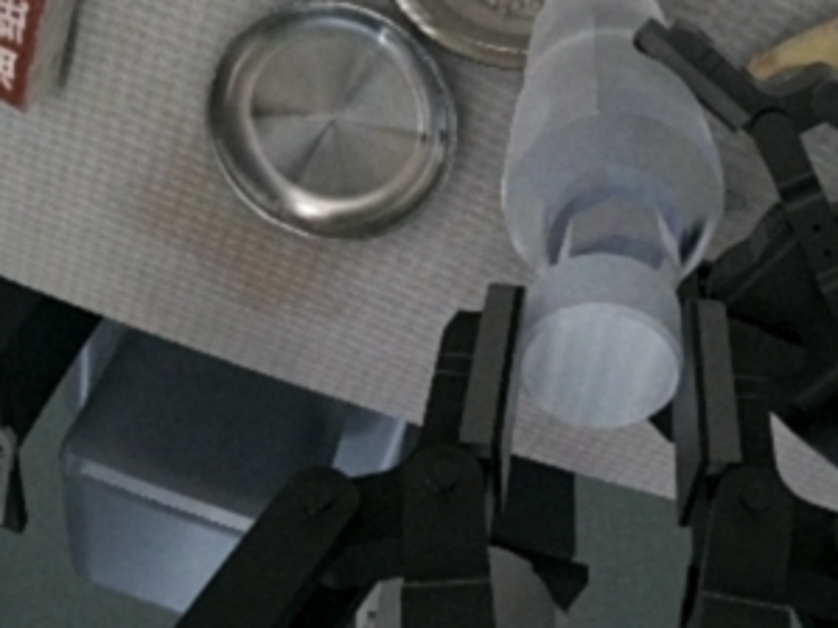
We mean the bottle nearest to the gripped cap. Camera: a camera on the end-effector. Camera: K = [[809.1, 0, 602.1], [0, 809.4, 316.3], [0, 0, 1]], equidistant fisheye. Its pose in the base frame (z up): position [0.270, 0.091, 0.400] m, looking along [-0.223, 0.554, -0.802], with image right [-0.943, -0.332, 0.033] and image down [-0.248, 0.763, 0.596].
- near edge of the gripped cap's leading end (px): [596, 253]
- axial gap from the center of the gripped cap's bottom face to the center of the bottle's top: 9.6 mm

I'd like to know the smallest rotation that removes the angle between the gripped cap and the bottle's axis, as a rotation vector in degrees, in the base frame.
[4, -2, 0]
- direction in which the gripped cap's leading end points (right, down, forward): [0.03, -0.63, 0.77]
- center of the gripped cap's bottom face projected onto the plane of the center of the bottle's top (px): [600, 290]
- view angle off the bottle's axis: 34°

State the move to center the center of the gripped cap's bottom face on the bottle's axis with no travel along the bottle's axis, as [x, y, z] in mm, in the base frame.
[-3.3, -3.3, 0.0]

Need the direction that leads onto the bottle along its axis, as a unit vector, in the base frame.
[0.00, 0.00, -1.00]
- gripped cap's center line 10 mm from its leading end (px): [600, 350]
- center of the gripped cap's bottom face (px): [602, 317]
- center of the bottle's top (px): [620, 281]

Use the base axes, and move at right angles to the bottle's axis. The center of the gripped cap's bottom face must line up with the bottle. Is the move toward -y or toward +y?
-y
